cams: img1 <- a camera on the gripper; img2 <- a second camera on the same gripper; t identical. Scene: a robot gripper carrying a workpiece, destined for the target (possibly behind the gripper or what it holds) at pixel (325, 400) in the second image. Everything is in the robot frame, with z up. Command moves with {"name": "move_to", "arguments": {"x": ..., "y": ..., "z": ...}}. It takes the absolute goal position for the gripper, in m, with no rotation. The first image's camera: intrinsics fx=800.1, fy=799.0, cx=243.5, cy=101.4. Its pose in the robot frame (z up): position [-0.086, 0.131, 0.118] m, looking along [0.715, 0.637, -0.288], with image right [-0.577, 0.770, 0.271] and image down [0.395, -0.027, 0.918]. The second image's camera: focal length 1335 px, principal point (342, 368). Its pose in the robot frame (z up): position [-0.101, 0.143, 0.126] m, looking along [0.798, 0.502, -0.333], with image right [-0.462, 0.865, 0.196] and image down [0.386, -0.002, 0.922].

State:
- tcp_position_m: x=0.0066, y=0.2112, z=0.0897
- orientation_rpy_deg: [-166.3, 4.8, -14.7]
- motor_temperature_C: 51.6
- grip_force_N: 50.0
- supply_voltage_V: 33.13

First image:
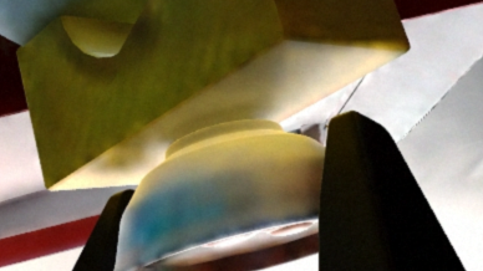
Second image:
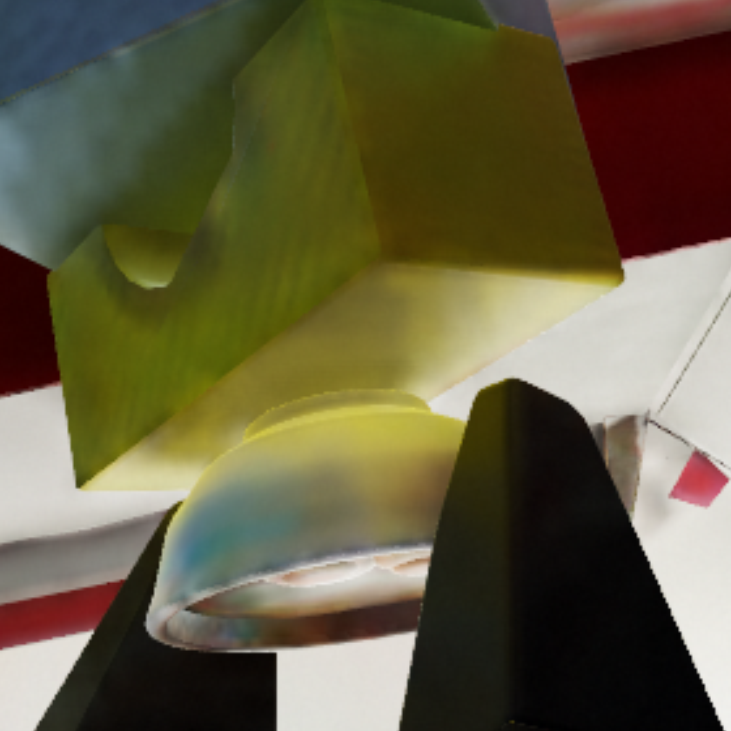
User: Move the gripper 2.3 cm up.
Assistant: {"name": "move_to", "arguments": {"x": 0.0066, "y": 0.2112, "z": 0.1127}}
